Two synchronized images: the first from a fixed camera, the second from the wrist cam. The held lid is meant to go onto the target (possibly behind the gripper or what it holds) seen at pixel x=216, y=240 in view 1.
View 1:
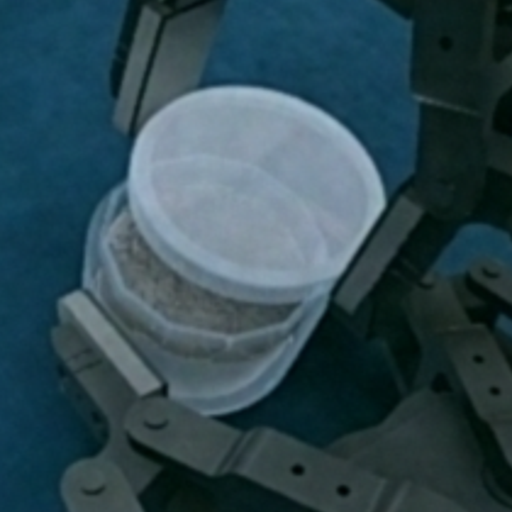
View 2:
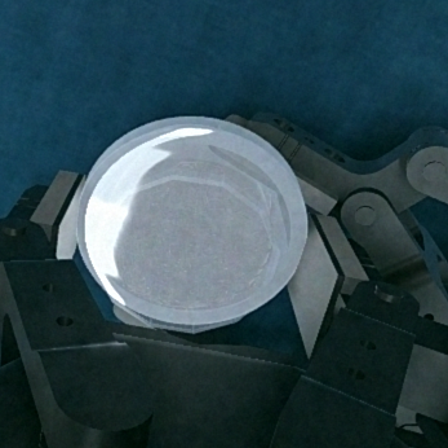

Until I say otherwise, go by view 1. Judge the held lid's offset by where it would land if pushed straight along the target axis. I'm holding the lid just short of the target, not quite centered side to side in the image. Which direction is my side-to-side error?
Rightward.
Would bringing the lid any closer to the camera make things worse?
No
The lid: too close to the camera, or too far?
Too far
